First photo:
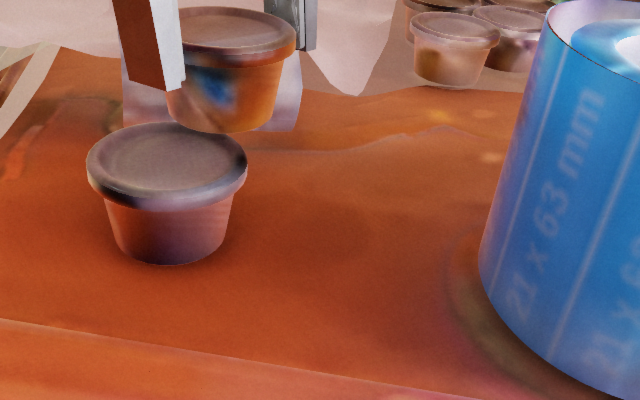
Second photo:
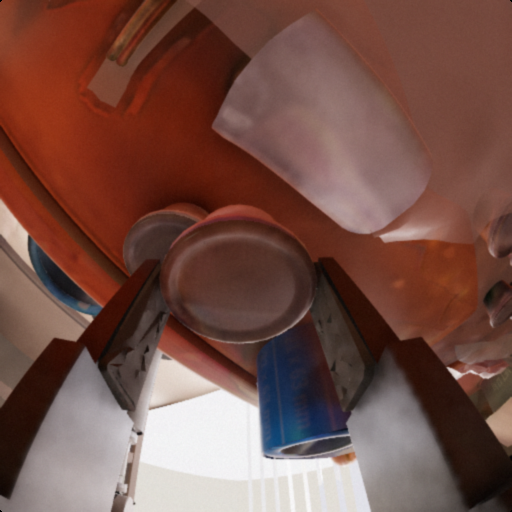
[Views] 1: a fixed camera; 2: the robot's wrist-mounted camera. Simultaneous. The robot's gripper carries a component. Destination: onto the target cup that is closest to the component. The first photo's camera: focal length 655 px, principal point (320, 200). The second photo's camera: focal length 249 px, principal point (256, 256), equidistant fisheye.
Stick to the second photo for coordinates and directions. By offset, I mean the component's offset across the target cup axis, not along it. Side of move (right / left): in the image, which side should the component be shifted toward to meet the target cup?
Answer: Left
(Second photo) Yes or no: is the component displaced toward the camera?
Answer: Yes
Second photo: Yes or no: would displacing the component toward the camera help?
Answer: No
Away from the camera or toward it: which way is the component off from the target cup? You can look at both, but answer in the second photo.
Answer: toward
